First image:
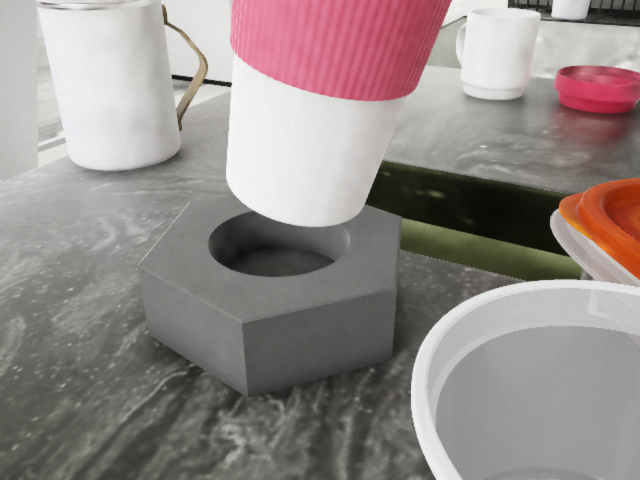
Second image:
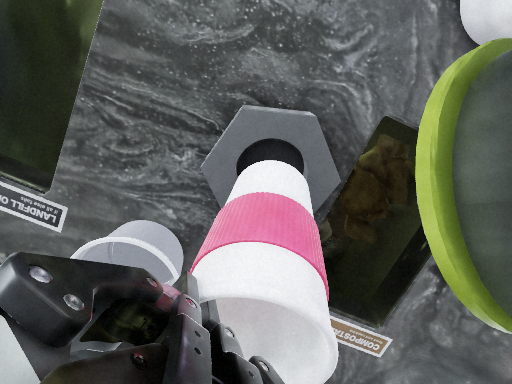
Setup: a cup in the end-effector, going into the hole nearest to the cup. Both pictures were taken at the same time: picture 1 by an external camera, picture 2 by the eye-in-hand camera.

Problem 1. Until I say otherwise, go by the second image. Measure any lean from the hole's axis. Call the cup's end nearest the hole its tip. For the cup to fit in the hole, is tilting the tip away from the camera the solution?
Yes

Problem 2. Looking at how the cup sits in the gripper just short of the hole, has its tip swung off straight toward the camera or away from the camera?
Its tip has swung 11.9° toward the camera.

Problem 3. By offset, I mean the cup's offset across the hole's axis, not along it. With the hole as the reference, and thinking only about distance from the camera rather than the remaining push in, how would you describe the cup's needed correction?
Closer to the camera

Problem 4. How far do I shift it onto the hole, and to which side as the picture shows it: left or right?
2.0 mm to the right

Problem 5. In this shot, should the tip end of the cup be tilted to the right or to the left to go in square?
It should be tilted to the left.

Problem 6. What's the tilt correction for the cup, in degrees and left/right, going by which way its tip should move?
8.5° left

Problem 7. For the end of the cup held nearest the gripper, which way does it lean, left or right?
left
